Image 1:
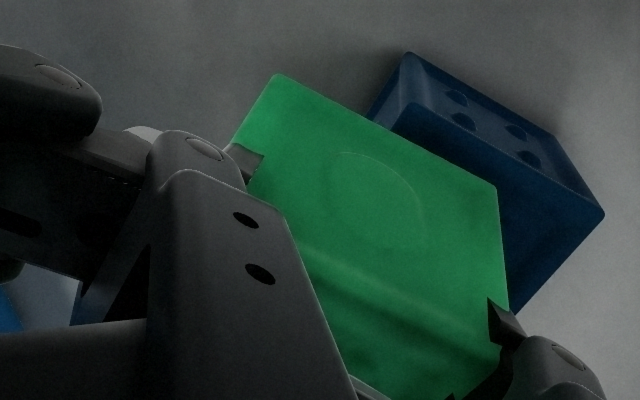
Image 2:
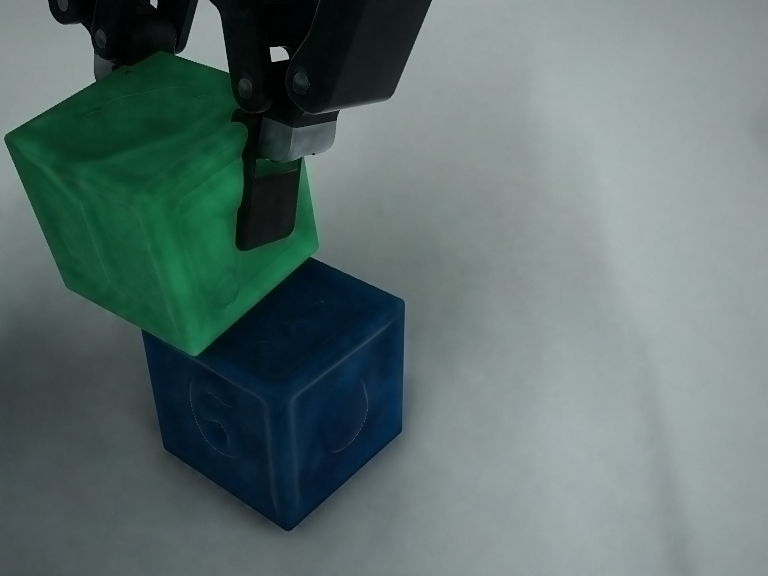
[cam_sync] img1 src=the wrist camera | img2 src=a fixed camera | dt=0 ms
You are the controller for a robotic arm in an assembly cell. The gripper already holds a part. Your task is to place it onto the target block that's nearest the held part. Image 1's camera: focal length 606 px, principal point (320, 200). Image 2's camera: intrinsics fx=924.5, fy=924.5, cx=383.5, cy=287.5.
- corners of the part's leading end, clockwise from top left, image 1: (276, 68), (499, 185), (381, 330), (196, 241)
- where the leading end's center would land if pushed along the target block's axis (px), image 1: (336, 208)
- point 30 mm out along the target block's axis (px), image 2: (267, 216)
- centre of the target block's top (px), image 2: (273, 306)

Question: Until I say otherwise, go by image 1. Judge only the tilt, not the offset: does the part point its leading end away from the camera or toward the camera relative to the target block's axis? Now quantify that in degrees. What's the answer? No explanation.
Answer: toward, 7°

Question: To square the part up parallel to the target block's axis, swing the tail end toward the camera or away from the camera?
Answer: toward

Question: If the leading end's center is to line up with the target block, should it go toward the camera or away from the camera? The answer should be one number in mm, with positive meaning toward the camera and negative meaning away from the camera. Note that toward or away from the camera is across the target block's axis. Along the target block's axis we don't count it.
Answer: -9.9
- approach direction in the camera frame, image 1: [0.11, -0.44, 0.89]

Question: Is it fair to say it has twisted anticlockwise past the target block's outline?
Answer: Yes

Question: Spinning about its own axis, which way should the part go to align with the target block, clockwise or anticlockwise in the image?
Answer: It should go clockwise.
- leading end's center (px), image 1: (335, 215)
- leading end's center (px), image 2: (194, 269)
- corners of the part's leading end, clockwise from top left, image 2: (64, 289), (192, 194), (322, 249), (195, 360)
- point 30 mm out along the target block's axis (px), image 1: (453, 321)
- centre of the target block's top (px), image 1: (443, 246)
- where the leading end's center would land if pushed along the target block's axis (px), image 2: (195, 279)
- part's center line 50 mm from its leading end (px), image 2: (153, 124)
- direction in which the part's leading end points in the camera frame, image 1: [0.18, -0.54, 0.82]

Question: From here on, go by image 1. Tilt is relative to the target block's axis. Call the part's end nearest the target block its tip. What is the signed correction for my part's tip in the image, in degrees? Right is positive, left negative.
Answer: -4°

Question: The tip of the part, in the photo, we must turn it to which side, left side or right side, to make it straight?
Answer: left
